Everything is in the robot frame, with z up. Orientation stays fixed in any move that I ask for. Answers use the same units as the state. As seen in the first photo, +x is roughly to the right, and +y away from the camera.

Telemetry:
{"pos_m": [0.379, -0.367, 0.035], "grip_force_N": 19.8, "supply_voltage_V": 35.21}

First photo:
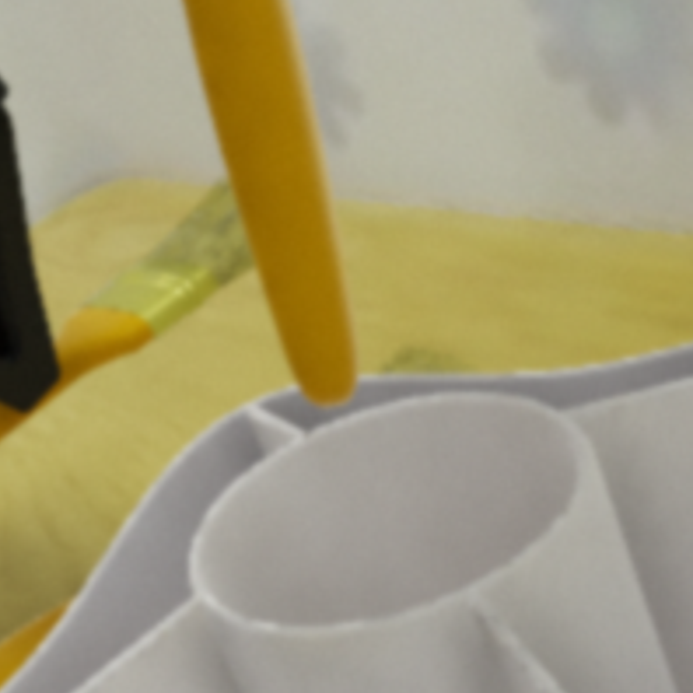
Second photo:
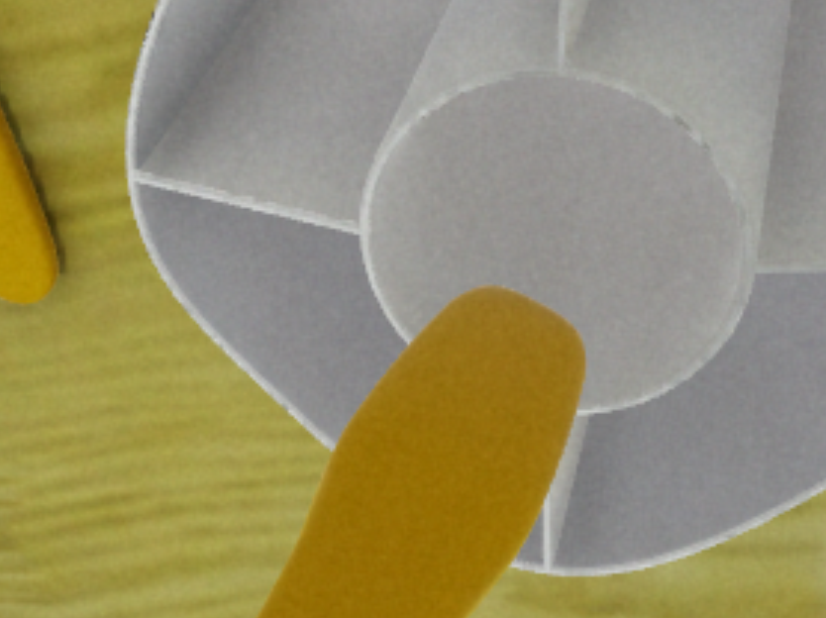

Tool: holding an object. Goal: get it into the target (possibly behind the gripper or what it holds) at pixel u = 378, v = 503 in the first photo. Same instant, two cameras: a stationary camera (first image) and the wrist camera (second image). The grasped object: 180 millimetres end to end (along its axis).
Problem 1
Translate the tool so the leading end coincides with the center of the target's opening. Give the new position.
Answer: [0.379, -0.367, 0.019]

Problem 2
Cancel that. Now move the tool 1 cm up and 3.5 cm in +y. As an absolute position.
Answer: [0.379, -0.332, 0.045]

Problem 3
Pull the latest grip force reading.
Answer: 19.8 N
